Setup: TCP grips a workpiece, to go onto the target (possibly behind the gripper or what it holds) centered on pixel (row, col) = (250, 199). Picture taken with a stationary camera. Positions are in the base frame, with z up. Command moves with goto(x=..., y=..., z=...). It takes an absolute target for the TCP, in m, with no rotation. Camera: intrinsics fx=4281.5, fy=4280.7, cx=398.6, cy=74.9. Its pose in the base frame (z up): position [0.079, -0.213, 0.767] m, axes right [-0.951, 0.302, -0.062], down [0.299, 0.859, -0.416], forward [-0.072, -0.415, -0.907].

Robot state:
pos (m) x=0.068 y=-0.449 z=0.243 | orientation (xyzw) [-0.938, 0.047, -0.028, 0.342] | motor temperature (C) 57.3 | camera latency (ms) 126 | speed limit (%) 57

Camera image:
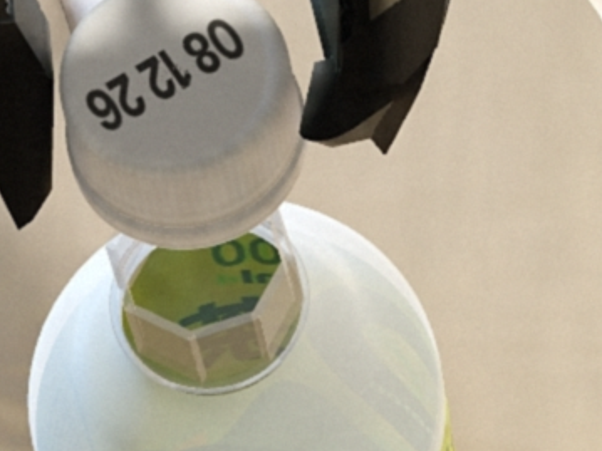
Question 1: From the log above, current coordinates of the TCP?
x=0.068 y=-0.449 z=0.243
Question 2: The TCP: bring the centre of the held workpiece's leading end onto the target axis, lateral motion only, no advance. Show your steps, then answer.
Now at x=0.068 y=-0.449 z=0.243
Move by x=0.002 y=0.002 z=0.000
x: 0.068 + 0.002 = 0.070
y: -0.449 + 0.002 = -0.447
z: 0.243 + 0.000 = 0.243
=> goto(x=0.070, y=-0.447, z=0.243)
